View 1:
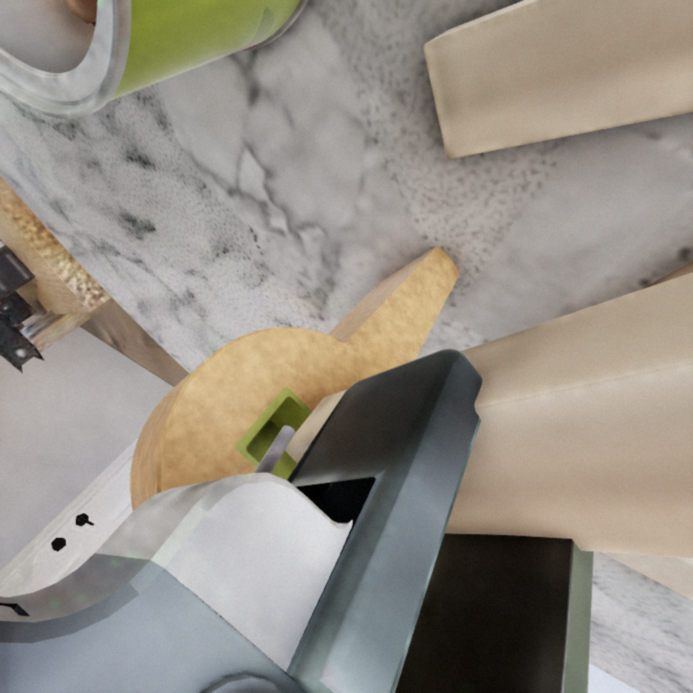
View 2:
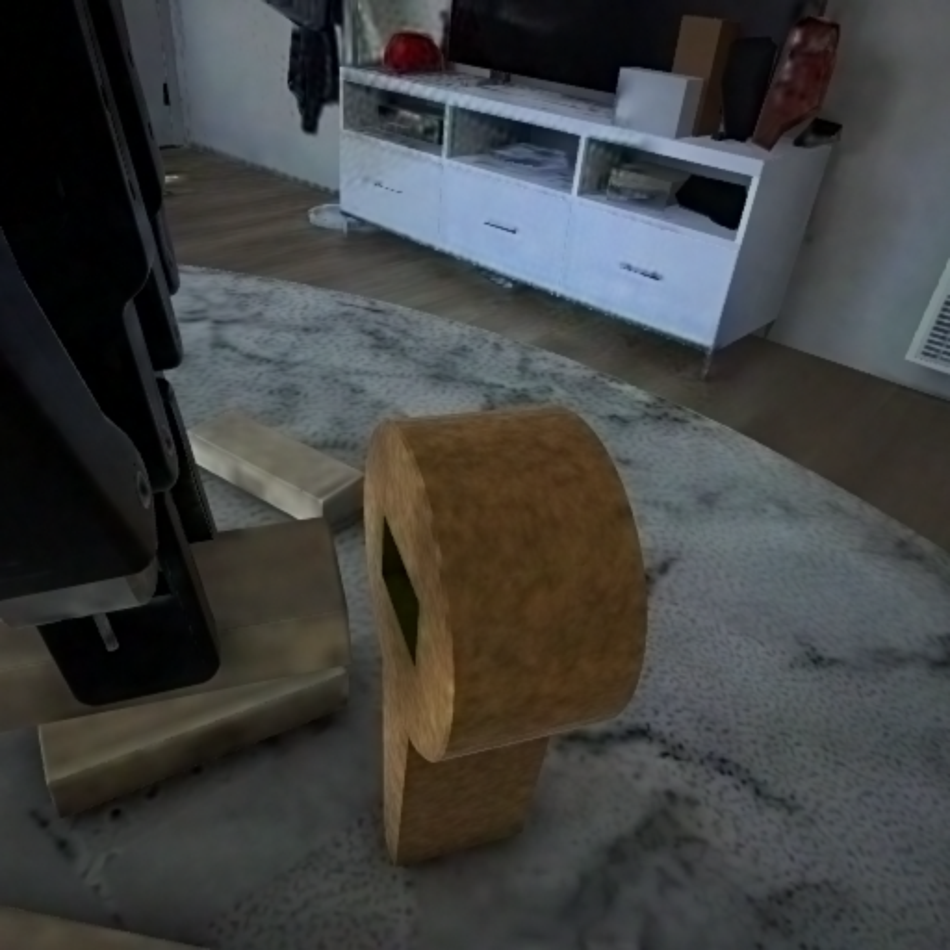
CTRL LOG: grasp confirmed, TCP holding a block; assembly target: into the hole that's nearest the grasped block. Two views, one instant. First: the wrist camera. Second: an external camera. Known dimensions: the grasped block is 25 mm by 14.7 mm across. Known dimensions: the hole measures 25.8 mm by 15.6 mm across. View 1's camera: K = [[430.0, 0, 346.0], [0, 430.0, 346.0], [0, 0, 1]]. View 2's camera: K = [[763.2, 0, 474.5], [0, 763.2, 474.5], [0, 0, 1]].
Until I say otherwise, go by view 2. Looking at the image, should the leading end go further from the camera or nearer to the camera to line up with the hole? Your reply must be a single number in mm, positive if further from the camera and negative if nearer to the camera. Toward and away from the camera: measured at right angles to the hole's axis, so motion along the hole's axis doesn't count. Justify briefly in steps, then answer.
View 2: leading end at (340, 587), hole at (398, 587)
View 1: leading end at (342, 465), hole at (309, 460)
Let g be the gap along the axis, d the offset away from view 2's camera, and s the offset downward in view 2
s ≈ -1.8 mm
In view 2 it looks 10.5 mm out along the axis: 0.98 g + 0.2 d = 10.5
In view 1 it looks 6.6 mm out along the axis: 0.48 g + 0.88 d + 0.06 s = 6.6
Solving: g = 10.3 mm, d = 2.0 mm
Final answer: -2.0

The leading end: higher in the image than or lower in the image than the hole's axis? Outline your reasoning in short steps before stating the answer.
Leading end at (340, 587), hole at (398, 587)
Gap along the axis ≈ 10.3 mm
Pushed straight in, it lands at (395, 578)
Its miss has a component of 9.5 px toward the top of the picture
Scale that way ≈ 5.41 px/mm
Offset = 9.5 / 5.41 = 1.8 mm
Final answer: higher

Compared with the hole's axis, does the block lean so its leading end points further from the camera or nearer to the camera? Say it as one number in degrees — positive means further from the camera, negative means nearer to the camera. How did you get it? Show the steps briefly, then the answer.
Leading end at (340, 587)
50 mm back along its center line: (41, 637)
If it were straight, that would be at (34, 634)
The difference has a component of 6.0 px further from the camera
At about 1.48 px/mm, that's 6.0 / 1.48 = 4.1 mm
Its rear end leans asin(4.1 / 50) = 5° that way, so its leading end points nearer to the camera
Final answer: -5

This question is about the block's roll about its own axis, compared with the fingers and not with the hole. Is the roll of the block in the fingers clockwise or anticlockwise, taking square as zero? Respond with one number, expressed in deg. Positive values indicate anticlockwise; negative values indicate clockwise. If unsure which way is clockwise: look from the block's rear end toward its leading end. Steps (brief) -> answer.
Across its leading end, its midline runs from (331, 542) to (350, 638)
Square in the fingers, that would run from (331, 544) to (350, 636)
So it's rolled about 2° clockwise
Final answer: -2

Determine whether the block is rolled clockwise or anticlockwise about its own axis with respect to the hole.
clockwise

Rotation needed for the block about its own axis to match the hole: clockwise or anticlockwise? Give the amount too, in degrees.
anticlockwise, 3°
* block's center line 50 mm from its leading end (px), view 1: (602, 432)
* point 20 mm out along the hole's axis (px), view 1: (361, 453)
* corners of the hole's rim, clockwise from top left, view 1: (288, 394), (364, 470), (330, 528), (244, 448)
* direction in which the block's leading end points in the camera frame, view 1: [-0.61, 0.28, 0.74]
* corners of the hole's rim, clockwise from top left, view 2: (383, 512), (419, 603), (415, 668), (381, 574)
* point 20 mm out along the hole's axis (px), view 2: (288, 605)
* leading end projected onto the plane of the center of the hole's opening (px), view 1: (317, 467)

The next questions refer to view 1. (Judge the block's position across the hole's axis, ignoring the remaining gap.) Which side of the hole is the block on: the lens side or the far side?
the far side

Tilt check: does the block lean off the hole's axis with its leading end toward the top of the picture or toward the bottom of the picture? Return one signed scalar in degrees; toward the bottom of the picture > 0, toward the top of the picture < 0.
1
